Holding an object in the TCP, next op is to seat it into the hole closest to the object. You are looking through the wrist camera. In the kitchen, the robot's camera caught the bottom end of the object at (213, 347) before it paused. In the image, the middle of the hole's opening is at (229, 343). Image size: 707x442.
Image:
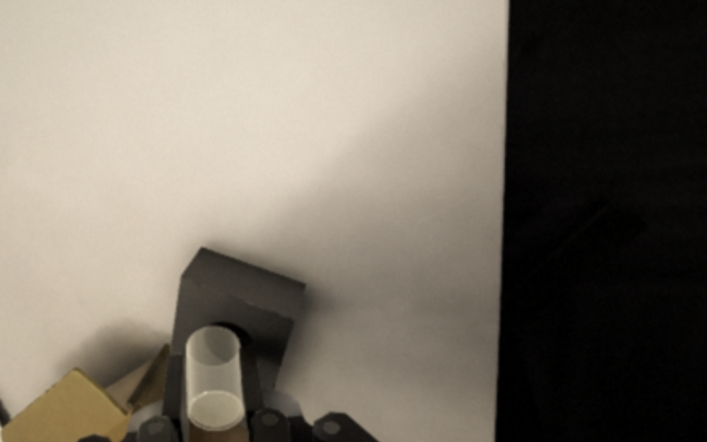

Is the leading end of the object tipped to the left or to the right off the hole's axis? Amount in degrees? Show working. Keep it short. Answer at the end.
Leading end at (213, 347)
30 mm back along its center line: (215, 405)
If it were straight, that would be at (186, 402)
The difference has a component of 28.1 px to the right
At about 2.65 px/mm, that's 28.1 / 2.65 = 10.6 mm
Its rear end leans asin(10.6 / 30) = 21° that way, so its leading end points to the left
Final answer: left, 21°

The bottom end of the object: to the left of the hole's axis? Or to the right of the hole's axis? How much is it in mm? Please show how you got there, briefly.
Leading end at (213, 347), hole at (229, 343)
Gap along the axis ≈ 7.2 mm
Pushed straight in, it lands at (218, 335)
Its miss has a component of 13.1 px to the left
Scale that way ≈ 2.24 px/mm
Offset = 13.1 / 2.24 = 5.8 mm
Final answer: left, 5.8 mm

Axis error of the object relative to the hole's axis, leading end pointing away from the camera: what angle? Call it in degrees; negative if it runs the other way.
9
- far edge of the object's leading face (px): (205, 366)
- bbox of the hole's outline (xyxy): [204, 321, 255, 364]
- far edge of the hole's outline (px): (221, 360)
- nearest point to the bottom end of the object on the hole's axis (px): (224, 354)
